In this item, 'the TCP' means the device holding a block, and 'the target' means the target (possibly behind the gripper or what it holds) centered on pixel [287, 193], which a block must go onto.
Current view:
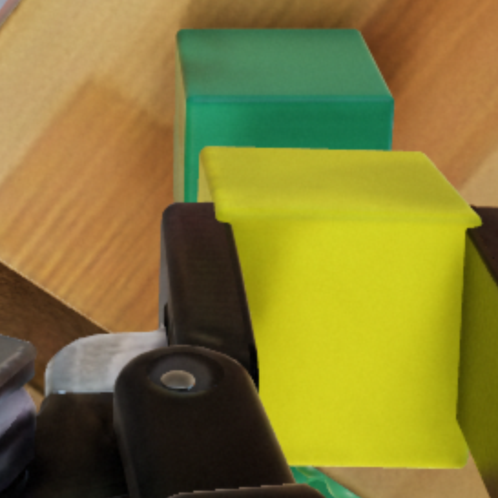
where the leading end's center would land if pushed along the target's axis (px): [290, 195]
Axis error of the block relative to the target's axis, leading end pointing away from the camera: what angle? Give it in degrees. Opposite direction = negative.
10
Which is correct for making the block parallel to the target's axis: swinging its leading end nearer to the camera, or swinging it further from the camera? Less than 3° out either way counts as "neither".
nearer
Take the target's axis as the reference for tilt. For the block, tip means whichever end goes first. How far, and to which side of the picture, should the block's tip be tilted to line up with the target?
3° to the right
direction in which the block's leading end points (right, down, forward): [-0.02, -0.12, 0.99]
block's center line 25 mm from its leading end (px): [338, 329]
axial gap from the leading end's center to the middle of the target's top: 18 mm
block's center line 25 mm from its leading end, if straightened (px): [338, 365]
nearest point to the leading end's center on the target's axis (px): [305, 255]
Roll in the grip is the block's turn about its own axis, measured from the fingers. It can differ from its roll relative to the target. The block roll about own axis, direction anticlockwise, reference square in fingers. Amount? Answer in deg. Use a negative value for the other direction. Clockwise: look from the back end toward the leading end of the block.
0
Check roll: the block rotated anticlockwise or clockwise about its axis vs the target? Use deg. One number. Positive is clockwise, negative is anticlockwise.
2
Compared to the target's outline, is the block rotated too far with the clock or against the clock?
with
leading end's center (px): [307, 257]
